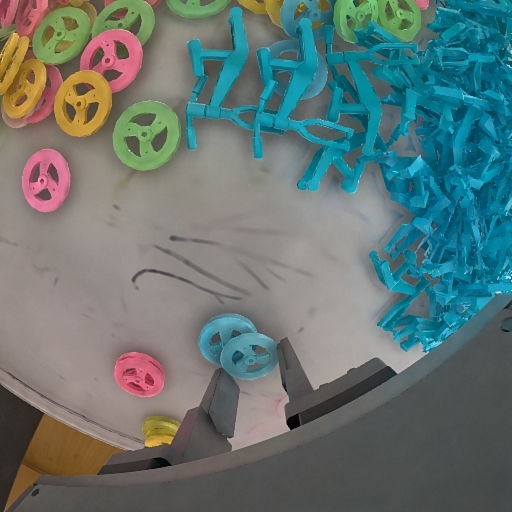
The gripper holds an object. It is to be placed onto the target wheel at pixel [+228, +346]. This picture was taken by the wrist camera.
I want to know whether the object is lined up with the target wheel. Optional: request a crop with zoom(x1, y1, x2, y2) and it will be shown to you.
zoom(160, 260, 350, 450)
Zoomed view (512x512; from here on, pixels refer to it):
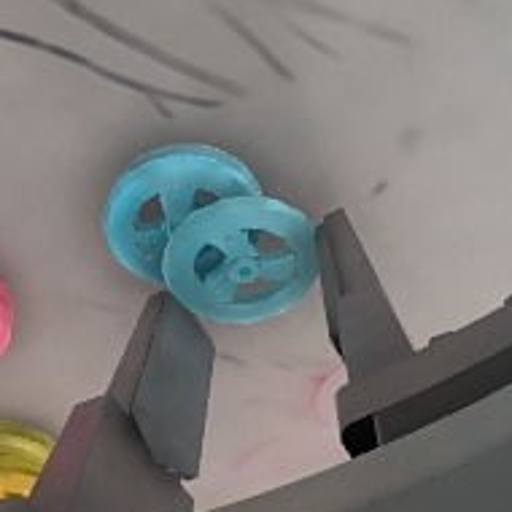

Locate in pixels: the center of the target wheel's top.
[184, 232]

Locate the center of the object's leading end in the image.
[242, 255]

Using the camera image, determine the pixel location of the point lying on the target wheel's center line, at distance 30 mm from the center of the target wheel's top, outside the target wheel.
[196, 350]

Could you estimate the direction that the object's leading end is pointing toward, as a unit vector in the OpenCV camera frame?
[-0.14, -0.32, 0.94]

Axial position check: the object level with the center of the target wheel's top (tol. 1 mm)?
Yes

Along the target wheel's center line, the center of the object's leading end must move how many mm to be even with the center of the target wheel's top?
0.7 mm

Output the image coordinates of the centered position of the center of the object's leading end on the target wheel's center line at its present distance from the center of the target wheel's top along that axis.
[184, 234]

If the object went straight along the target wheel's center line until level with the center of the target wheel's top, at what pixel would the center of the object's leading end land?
[241, 252]

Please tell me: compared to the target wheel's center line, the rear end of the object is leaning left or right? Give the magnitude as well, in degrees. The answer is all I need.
0°

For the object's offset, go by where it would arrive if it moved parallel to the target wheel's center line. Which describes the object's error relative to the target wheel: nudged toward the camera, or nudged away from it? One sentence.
It's nudged away from the camera.

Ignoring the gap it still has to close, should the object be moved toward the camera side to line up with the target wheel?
Yes
